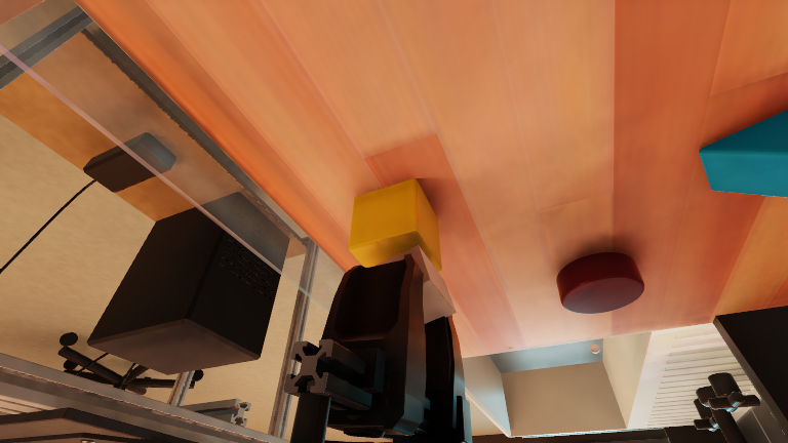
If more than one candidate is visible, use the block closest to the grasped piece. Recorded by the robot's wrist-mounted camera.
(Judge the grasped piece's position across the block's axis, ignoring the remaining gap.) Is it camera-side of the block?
Yes.

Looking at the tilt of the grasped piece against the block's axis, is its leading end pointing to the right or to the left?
Left

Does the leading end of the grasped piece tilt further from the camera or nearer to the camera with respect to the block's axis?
Further

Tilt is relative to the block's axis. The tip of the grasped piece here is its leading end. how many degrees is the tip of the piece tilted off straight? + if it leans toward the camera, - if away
-2°

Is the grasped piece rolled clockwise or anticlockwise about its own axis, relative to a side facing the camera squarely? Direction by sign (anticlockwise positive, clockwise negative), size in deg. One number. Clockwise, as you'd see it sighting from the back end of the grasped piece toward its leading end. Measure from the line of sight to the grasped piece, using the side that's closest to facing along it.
16

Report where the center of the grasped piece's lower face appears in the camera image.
(397, 280)

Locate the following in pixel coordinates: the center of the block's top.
(396, 261)

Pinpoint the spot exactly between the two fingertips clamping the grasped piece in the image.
(406, 280)

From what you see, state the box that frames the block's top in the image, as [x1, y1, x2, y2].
[346, 230, 443, 286]

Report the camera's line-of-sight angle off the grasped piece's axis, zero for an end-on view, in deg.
58°

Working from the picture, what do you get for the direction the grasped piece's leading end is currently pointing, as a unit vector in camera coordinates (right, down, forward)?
[-0.22, -0.72, 0.66]

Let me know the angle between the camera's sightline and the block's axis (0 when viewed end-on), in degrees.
56°

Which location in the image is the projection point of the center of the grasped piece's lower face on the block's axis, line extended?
(396, 284)

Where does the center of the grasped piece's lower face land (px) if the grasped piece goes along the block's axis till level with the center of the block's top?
(398, 256)
